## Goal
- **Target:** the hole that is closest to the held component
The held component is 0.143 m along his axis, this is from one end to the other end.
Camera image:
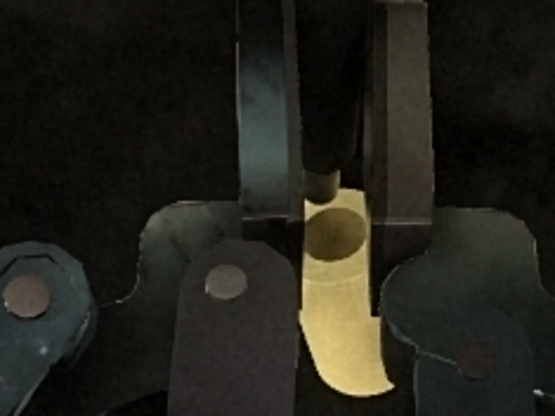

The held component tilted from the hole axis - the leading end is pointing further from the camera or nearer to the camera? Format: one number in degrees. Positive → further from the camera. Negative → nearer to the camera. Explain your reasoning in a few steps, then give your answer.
Leading end at (319, 187)
30 mm back along its center line: (325, 77)
If it were straight, that would be at (279, 46)
The difference has a component of 35.6 px nearer to the camera
At about 4.83 px/mm, that's 35.6 / 4.83 = 7.4 mm
Its tail end leans asin(7.4 / 30) = 14° that way, so its leading end points further from the camera
=> 14
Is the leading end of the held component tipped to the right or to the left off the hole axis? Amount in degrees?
Left, 9°
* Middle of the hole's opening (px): (333, 234)
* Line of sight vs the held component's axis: 30°
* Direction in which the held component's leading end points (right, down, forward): [-0.10, 0.51, 0.85]
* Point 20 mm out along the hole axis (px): (309, 151)
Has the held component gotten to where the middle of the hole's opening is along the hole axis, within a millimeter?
No
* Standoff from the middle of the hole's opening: 12.3 mm
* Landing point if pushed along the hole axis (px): (333, 236)
